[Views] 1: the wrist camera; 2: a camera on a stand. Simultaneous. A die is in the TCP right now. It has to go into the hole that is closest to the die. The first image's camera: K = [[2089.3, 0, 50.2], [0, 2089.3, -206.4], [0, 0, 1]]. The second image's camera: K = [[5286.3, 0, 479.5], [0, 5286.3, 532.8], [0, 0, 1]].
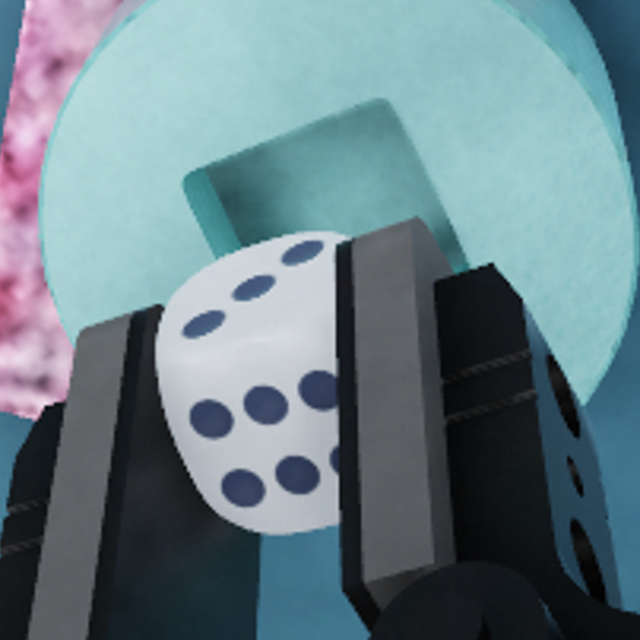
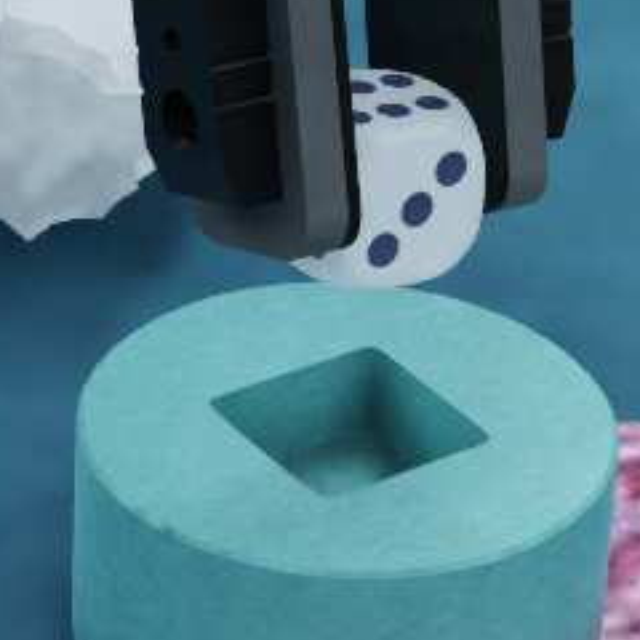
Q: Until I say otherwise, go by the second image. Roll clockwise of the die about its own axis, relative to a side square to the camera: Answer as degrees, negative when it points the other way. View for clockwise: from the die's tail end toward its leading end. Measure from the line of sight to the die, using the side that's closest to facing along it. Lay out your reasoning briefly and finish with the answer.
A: Across its leading end, its midline runs from x=295, y=274 to x=437, y=241
Square to the camera, that would run from x=282, y=253 to x=451, y=261
So it's rolled about 34° counterclockwise
Answer: -34
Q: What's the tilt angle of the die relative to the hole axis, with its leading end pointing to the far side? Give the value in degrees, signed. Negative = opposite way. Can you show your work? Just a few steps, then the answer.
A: If it were straight, the die would be seen about 59° from end-on
It's seen about 65° from end-on
Its tail end leans 65 - 59 = 6° to the far side, so its leading end points to the near side
Answer: -6
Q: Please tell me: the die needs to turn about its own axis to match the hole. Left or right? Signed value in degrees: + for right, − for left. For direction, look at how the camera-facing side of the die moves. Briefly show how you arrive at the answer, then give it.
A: Across its leading end, its midline runs from x=295, y=274 to x=437, y=241
Matched to the hole, that would run from x=297, y=275 to x=434, y=239
So it's rolled about 3° left
Answer: +3
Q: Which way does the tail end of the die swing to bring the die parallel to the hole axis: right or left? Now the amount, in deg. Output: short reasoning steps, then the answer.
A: Leading end at x=367, y=257
10 mm back along its center line: x=370, y=169
If it were straight, that would be at x=371, y=174
The difference has a component of 1.2 px left
At about 9.73 px/mm, that's 1.2 / 9.73 = 0.1 mm
Its tail end leans asin(0.1 / 10) = 1° that way, so its leading end points right
Answer: 1 deg right
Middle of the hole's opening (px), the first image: x=329, y=237
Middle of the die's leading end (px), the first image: x=304, y=322
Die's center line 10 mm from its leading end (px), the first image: x=293, y=385
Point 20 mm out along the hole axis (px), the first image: x=314, y=324
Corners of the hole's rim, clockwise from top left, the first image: x=175, y=177, x=388, y=91, x=487, y=299, x=273, y=378
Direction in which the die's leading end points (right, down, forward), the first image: [0.20, -0.28, 0.94]
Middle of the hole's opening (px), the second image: x=348, y=420
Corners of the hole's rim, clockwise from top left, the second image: x=201, y=401, x=373, y=343, x=496, y=439, x=322, y=500
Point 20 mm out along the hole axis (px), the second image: x=357, y=258
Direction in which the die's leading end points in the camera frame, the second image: [-0.05, 0.88, 0.46]
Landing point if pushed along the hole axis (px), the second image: x=357, y=421
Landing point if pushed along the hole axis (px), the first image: x=320, y=234
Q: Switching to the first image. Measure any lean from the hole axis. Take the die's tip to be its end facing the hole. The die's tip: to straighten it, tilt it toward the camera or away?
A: Away, by 6°.
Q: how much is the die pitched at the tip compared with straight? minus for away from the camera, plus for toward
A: +6°
